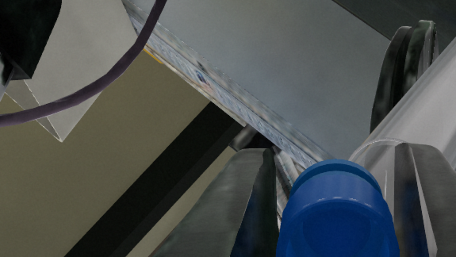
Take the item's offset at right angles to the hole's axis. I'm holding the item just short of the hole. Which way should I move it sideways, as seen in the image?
Right.
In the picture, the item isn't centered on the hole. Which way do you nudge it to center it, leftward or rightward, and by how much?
Rightward, 4.0 mm
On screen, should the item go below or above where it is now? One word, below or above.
below
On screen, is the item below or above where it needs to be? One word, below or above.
above
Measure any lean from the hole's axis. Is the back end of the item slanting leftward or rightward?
It slants rightward.
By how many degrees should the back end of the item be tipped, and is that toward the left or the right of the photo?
16°, toward the left.
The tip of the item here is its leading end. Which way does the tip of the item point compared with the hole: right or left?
Left
